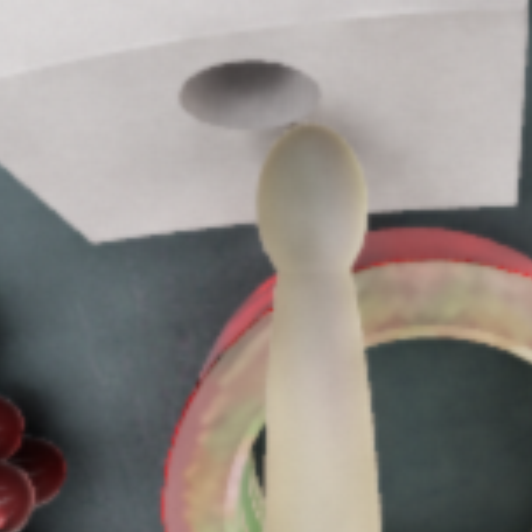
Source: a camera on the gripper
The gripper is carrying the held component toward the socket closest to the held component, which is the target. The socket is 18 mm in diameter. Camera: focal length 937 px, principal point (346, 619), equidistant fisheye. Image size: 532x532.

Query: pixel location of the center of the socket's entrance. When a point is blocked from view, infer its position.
(249, 97)
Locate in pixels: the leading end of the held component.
(309, 123)
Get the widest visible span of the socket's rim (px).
142
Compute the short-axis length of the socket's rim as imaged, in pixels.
68
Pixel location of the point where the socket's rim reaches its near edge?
(247, 60)
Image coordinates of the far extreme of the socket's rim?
(251, 129)
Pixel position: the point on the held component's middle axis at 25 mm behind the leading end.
(314, 303)
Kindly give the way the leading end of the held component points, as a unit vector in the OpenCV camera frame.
[-0.03, -0.96, -0.29]
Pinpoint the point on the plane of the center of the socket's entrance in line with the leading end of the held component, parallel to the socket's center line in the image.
(309, 121)
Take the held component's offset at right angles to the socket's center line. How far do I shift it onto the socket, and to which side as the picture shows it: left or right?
7.7 mm to the left
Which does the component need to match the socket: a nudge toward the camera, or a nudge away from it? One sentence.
It needs a nudge toward the camera.
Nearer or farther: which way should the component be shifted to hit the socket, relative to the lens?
Nearer
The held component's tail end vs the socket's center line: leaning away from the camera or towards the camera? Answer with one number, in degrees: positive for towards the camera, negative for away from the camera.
-15.4
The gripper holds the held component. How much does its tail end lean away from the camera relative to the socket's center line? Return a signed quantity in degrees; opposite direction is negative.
15.4
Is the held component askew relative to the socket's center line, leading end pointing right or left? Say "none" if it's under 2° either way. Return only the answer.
none
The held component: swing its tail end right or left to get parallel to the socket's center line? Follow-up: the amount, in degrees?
1.5° left
